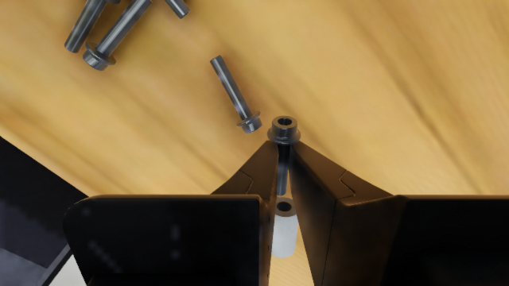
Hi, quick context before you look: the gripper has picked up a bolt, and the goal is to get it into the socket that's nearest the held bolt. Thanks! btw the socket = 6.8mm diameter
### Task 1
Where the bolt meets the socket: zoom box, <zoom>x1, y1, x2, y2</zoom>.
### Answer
<zoom>250, 120, 380, 250</zoom>
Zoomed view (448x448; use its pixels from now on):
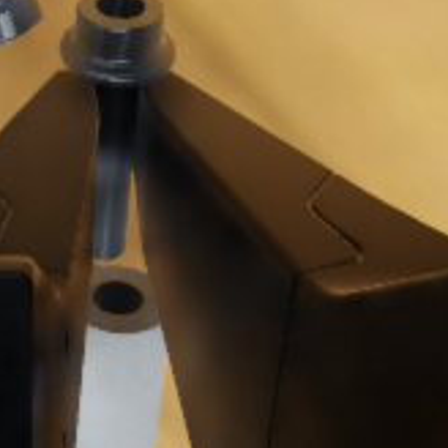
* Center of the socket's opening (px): (118, 298)
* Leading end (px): (103, 246)
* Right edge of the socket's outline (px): (144, 300)
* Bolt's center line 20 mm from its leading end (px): (112, 125)
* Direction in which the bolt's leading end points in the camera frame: [0.00, 0.82, 0.58]
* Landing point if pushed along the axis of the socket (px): (99, 295)
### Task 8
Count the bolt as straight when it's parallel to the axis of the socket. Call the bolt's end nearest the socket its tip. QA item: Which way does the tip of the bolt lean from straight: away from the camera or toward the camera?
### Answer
The tip leans 10° away from the camera.
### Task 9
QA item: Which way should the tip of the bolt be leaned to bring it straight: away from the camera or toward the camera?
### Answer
The tip should be leaned 10° toward the camera.
